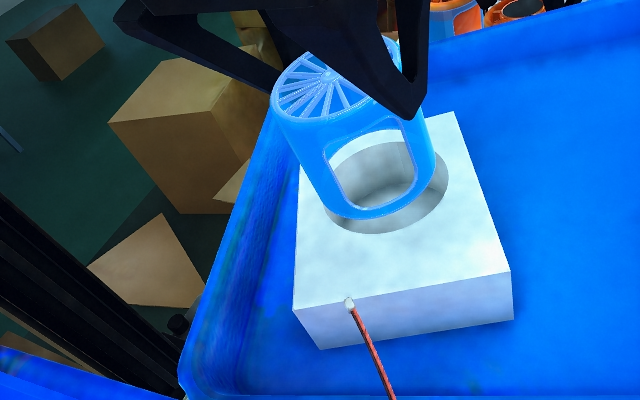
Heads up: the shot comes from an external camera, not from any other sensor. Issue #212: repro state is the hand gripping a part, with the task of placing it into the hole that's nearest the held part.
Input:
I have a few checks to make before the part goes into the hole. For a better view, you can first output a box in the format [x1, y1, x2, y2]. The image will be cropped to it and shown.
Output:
[140, 20, 480, 360]
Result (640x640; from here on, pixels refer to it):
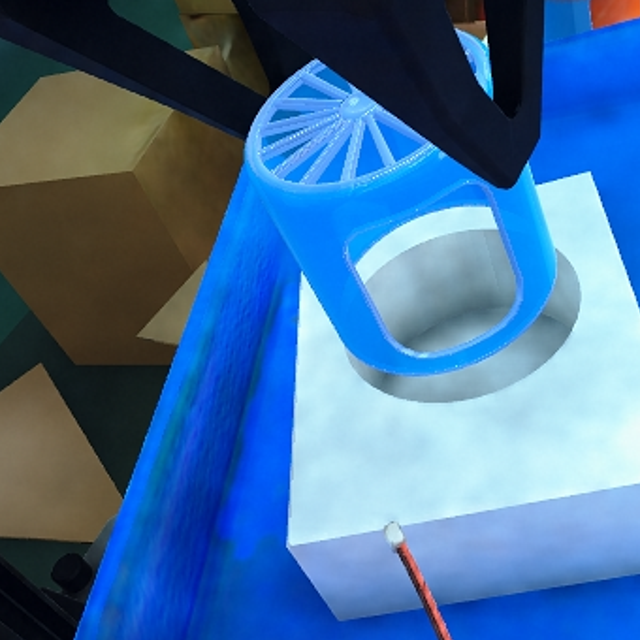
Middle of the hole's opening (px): (457, 308)
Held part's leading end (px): (441, 283)
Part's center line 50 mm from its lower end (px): (369, 120)
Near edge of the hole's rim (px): (486, 395)
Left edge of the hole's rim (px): (343, 345)
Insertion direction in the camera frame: [0.32, 0.67, 0.67]
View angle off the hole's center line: 47°
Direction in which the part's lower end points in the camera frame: [0.37, 0.62, 0.69]
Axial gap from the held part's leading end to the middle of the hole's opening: 11.9 mm
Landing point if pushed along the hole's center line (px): (452, 317)
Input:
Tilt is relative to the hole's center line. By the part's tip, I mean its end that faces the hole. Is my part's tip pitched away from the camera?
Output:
Yes.
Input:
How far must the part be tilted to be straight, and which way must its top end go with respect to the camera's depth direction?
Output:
3 degrees, top end away from the camera
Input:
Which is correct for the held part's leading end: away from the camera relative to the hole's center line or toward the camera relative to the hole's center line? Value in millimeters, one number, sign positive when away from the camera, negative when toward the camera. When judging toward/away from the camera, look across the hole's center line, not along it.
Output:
-2.4
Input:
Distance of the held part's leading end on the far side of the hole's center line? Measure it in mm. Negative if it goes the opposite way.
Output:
-2.4
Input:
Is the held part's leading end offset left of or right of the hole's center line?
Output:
Left
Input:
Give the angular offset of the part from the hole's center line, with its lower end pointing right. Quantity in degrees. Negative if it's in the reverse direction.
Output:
4
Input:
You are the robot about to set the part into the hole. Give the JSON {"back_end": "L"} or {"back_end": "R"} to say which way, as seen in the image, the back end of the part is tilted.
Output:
{"back_end": "L"}
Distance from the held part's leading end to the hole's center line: 3.0 mm
